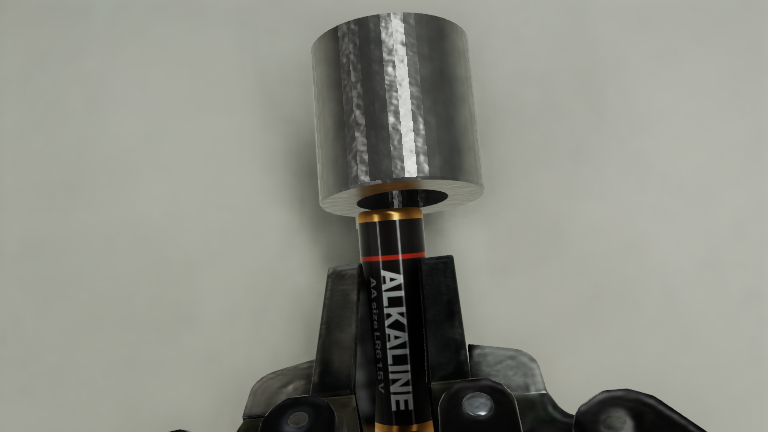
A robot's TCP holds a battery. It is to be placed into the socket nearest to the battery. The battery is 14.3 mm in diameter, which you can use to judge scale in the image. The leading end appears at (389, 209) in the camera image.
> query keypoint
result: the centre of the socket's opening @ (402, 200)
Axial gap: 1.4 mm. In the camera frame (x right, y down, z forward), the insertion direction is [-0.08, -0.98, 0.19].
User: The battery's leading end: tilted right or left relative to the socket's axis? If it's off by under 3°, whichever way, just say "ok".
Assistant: ok
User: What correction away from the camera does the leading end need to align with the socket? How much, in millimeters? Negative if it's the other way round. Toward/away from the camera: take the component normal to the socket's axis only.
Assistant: -1.6
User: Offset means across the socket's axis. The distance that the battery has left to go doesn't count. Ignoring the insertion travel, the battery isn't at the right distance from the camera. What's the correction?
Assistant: Bring it closer to the camera.
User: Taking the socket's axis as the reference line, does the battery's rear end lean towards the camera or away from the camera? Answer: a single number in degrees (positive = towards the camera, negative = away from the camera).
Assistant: -9.6
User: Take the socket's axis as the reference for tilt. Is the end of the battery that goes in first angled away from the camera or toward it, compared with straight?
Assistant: toward
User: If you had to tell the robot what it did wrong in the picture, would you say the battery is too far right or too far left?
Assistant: I'd say it's too far left.
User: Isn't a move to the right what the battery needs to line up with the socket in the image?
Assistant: Yes
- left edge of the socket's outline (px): (355, 204)
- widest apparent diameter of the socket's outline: 92 px
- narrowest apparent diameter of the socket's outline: 20 px
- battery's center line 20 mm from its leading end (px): (397, 303)
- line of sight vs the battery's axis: 87.9°
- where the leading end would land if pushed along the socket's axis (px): (389, 203)
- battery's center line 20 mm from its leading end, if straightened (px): (397, 303)
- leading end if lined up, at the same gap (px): (402, 206)
